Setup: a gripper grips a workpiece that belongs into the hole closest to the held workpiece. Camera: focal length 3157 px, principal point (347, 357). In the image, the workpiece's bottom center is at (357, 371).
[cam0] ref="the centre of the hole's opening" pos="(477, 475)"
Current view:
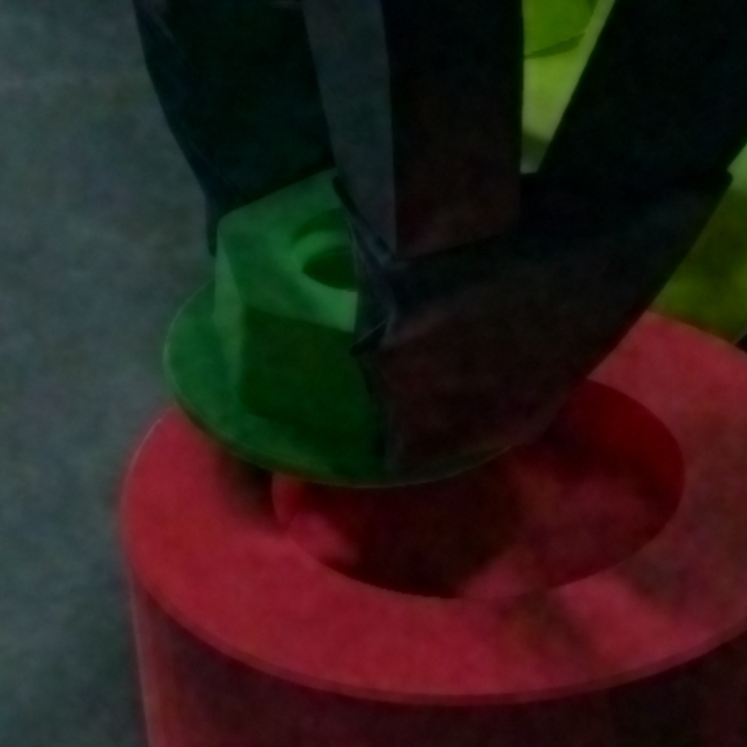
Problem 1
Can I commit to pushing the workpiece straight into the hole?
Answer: Not yet. Swing the workpiece's tail end 6° to the left and 5° further from the camera, pivoting on its bottom. Shift the workpiece 9.9 mm to the right and 10.8 mm nearer to the camera. Then slide it straight in.
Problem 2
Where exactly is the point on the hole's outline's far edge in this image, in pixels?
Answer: (467, 365)
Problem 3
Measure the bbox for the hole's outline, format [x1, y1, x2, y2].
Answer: [273, 364, 685, 598]
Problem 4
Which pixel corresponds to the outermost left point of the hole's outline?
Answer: (271, 488)
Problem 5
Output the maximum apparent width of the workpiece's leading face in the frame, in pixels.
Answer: 388 px
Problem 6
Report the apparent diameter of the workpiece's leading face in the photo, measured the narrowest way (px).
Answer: 231 px
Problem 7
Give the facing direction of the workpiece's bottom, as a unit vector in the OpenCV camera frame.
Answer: [-0.05, 0.80, 0.59]
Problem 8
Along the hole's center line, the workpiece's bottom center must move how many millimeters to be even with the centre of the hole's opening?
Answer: 4.6 mm
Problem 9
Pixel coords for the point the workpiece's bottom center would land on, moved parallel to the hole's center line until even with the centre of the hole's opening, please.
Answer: (361, 414)
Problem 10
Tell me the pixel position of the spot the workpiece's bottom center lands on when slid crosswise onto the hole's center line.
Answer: (475, 430)
